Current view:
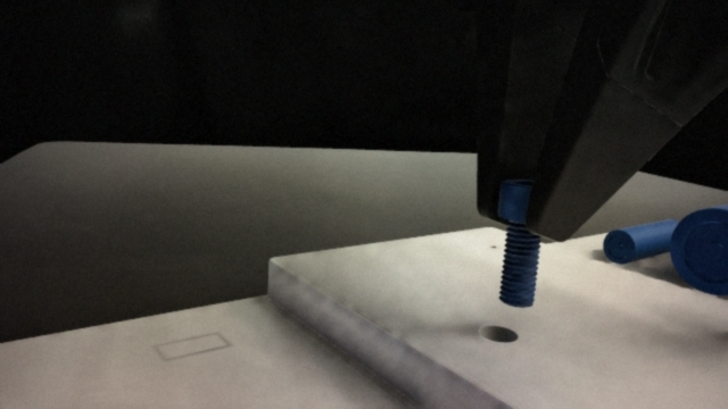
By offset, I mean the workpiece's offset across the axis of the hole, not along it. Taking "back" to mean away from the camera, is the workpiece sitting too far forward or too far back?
too far back
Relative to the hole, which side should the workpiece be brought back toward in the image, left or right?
Left
